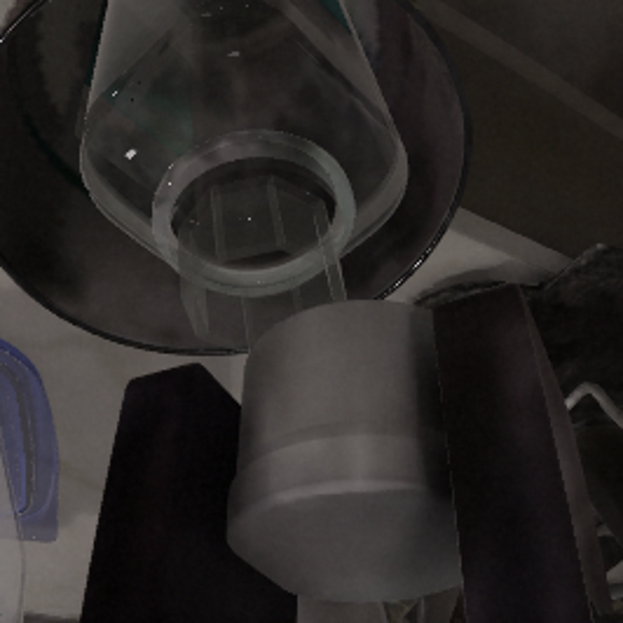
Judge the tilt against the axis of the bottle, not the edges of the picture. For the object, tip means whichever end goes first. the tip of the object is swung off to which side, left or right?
right
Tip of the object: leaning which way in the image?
Right
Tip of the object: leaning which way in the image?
Right
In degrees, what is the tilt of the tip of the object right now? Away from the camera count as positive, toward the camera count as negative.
+2°
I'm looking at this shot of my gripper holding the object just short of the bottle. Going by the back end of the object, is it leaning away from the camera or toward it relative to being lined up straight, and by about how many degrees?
Toward the camera, 2°
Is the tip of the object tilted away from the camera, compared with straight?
Yes
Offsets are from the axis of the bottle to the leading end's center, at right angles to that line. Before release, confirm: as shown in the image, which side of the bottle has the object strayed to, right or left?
Right
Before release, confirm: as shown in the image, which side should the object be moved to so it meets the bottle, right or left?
Left
